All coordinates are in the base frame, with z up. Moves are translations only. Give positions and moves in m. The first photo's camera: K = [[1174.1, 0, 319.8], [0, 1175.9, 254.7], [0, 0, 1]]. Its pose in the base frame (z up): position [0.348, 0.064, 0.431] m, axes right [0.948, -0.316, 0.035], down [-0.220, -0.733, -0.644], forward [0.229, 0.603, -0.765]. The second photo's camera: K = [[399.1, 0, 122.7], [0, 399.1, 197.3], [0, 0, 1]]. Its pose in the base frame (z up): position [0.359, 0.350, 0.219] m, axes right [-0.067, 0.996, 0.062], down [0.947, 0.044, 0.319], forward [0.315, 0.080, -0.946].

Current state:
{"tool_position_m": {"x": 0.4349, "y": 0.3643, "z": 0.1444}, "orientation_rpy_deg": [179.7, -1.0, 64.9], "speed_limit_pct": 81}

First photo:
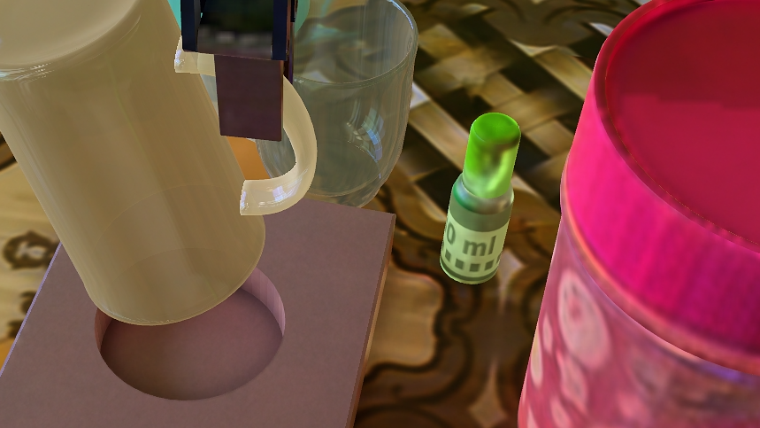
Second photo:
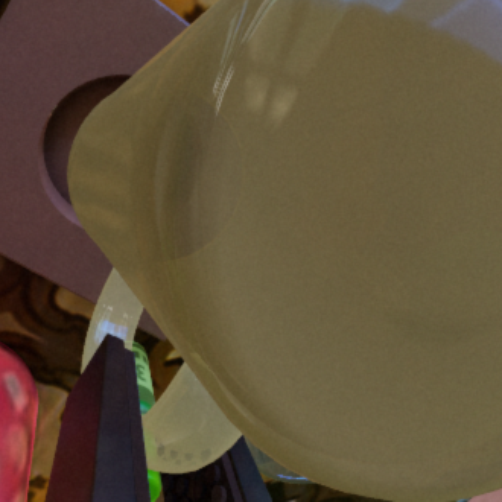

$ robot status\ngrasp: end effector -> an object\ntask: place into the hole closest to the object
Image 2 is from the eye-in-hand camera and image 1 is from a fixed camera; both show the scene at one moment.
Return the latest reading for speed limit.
81%
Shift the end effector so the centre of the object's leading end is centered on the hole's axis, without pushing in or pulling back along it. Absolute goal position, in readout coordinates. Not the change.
{"x": 0.4363, "y": 0.3491, "z": 0.1444}
